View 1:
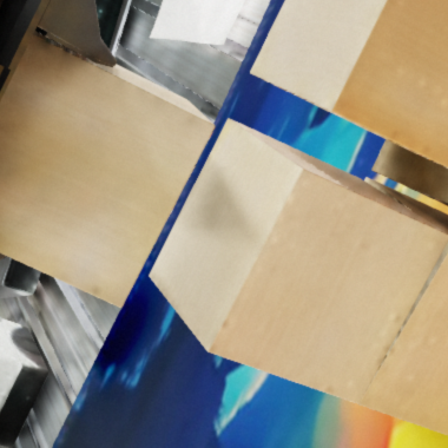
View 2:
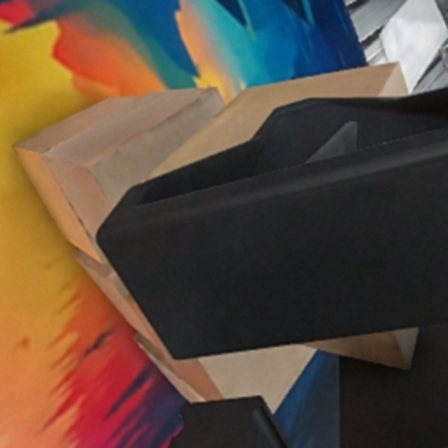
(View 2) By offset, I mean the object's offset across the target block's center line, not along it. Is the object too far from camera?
Yes
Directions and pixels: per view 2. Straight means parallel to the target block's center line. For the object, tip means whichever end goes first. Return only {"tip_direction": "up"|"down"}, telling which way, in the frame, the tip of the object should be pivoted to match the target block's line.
{"tip_direction": "up"}
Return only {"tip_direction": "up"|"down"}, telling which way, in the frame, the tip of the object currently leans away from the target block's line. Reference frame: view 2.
{"tip_direction": "down"}
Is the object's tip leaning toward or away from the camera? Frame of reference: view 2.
It's leaning toward the camera.
